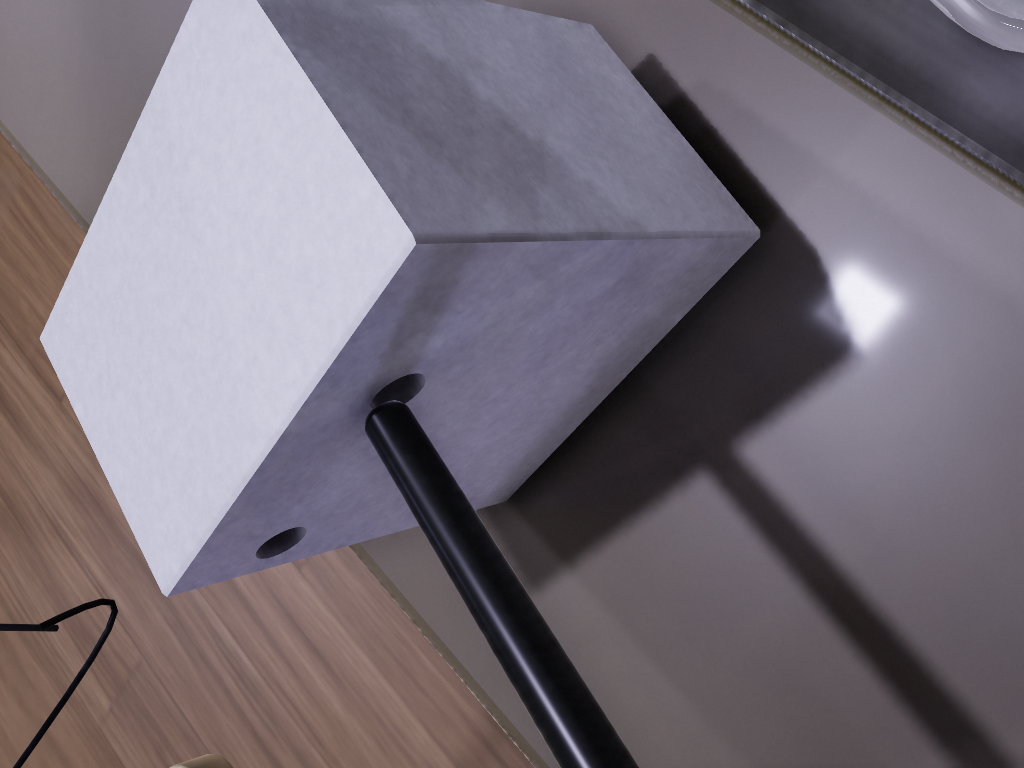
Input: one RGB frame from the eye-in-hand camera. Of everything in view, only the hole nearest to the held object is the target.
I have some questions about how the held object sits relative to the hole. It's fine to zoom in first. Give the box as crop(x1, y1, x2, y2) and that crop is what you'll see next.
crop(250, 300, 610, 660)
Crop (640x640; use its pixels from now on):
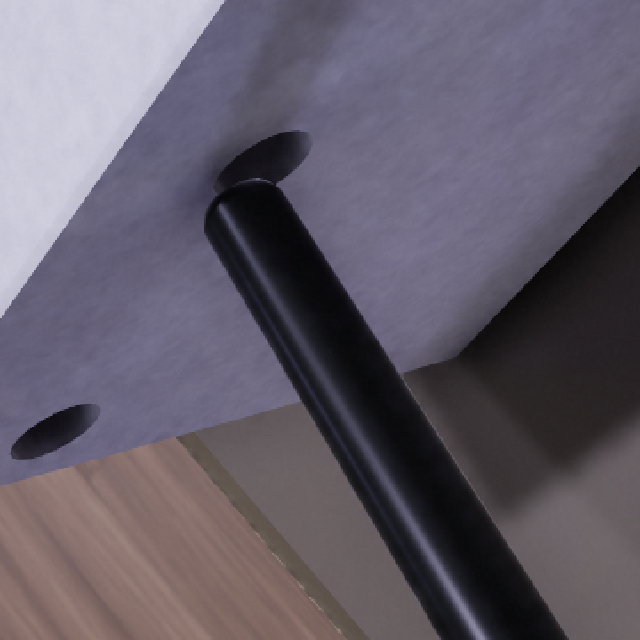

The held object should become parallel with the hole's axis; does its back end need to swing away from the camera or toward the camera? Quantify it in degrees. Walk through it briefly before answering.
If it were straight, the held object would be seen about 67° from end-on
It's seen about 60° from end-on
Its back end leans 67 - 60 = 7° toward the camera, so its leading end points away from the camera
Final answer: 7° away

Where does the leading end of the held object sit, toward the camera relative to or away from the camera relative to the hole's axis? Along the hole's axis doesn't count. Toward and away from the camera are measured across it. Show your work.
Leading end at (236, 200), hole at (263, 166)
Gap along the axis ≈ 1.2 mm
Pushed straight in, it lands at (225, 183)
Its miss has a component of 5.2 px toward the camera
Scale that way ≈ 7.64 px/mm
Offset = 5.2 / 7.64 = 0.7 mm
Final answer: toward
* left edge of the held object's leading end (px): (197, 224)
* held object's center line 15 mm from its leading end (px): (376, 430)
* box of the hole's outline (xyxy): [213, 130, 312, 200]
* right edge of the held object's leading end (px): (274, 177)
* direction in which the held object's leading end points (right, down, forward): [-0.51, -0.72, 0.47]
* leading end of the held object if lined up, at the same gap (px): (274, 183)
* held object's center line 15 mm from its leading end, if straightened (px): (382, 442)
